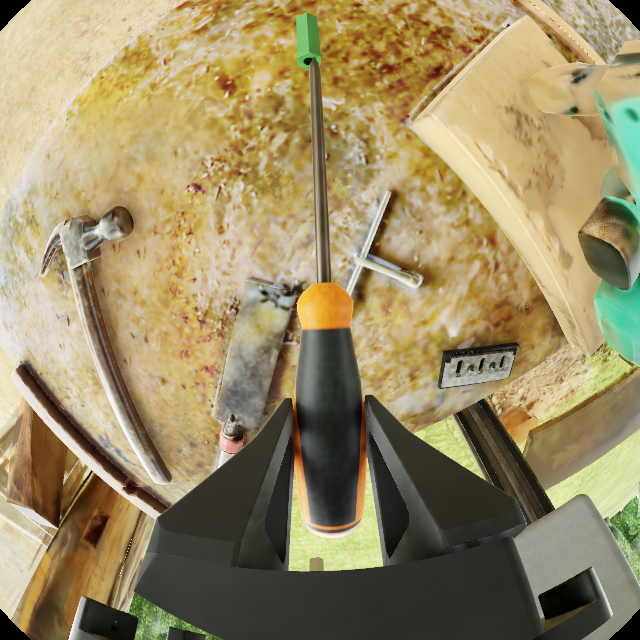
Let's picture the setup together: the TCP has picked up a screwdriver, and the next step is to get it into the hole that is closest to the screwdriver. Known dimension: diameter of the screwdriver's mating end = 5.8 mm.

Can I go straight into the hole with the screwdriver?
No. Shift the screwdriver 3 mm left and 4 mm to the far side. Then push it straight in.
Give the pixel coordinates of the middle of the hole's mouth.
(309, 61)
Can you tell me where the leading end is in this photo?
(314, 57)
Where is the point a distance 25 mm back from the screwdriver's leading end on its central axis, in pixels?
(315, 86)
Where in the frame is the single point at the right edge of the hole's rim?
(315, 61)
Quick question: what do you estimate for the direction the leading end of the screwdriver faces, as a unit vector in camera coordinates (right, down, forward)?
[-0.04, -1.00, -0.01]
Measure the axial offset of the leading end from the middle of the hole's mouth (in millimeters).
1 mm
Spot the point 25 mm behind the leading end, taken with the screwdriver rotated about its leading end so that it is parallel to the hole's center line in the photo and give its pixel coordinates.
(316, 87)
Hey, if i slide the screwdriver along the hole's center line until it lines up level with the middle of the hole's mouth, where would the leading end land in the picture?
(314, 56)
